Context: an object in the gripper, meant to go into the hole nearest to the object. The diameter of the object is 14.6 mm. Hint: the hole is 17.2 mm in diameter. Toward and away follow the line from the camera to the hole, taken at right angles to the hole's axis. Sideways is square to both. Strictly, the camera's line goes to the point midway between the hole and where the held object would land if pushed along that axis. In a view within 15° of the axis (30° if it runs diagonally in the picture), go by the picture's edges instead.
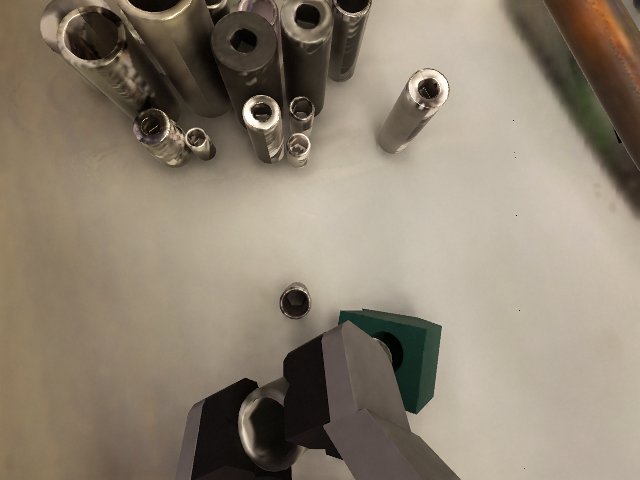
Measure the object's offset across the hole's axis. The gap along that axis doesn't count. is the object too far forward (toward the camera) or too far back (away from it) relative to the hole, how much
too far forward, 4.4 mm
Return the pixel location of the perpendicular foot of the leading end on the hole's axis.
[361, 359]
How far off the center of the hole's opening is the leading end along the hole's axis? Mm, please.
23.7 mm
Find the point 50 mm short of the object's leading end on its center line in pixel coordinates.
[303, 405]
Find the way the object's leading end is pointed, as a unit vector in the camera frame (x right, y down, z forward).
[0.44, 0.11, 0.89]
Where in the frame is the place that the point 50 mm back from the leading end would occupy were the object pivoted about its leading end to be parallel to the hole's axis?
[292, 385]
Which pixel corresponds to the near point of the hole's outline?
[402, 346]
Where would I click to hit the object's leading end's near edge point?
[391, 352]
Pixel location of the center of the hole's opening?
[383, 352]
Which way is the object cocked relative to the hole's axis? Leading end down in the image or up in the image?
up
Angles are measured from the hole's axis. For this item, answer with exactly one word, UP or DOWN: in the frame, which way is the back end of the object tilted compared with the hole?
DOWN
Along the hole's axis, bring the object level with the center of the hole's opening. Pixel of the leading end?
[393, 351]
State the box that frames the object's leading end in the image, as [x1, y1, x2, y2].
[353, 336, 393, 380]
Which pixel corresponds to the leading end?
[372, 358]
